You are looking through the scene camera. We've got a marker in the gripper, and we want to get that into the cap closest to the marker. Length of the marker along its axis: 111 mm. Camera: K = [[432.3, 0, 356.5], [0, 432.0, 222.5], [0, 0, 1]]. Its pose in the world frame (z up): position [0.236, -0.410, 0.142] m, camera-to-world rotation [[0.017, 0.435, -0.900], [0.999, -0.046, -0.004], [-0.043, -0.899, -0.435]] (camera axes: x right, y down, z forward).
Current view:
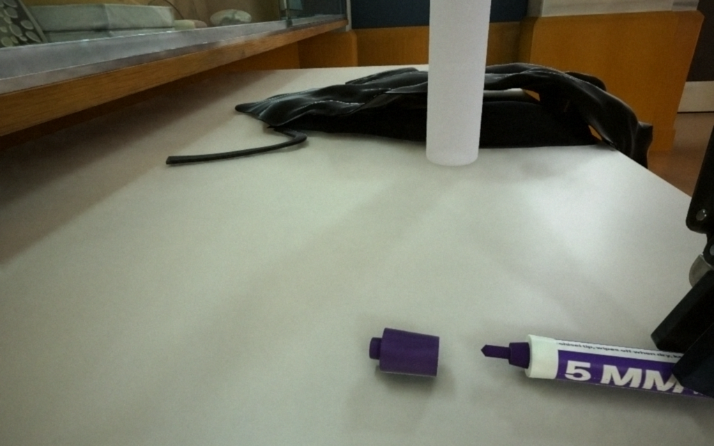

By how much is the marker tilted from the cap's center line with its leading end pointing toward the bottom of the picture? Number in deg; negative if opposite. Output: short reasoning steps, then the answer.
Leading end at x=480, y=349
50 mm back along its center line: x=608, y=365
If it were straight, that would be at x=608, y=366
The difference has a component of 1.0 px toward the top of the picture
At about 2.58 px/mm, that's 1.0 / 2.58 = 0.4 mm
Its rear end leans asin(0.4 / 50) = 0° that way
=> 0

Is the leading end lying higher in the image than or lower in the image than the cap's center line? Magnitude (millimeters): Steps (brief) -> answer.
Leading end at x=480, y=349, cap at x=438, y=356
Gap along the axis ≈ 17.3 mm
Pushed straight in, it lands at x=439, y=344
Its miss has a component of 12.0 px toward the top of the picture
Scale that way ≈ 2.41 px/mm
Offset = 12.0 / 2.41 = 5.0 mm
=> 5.0 mm higher

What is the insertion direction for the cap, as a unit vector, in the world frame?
[-0.23, -0.97, 0.01]

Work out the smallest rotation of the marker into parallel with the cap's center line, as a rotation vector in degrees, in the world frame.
[0, 0, -1]

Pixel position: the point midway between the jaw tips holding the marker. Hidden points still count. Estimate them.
x=688, y=368

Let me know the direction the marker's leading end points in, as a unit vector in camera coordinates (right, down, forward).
[-0.98, -0.07, 0.19]

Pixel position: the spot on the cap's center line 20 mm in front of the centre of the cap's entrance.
x=487, y=363

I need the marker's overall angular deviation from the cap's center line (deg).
1
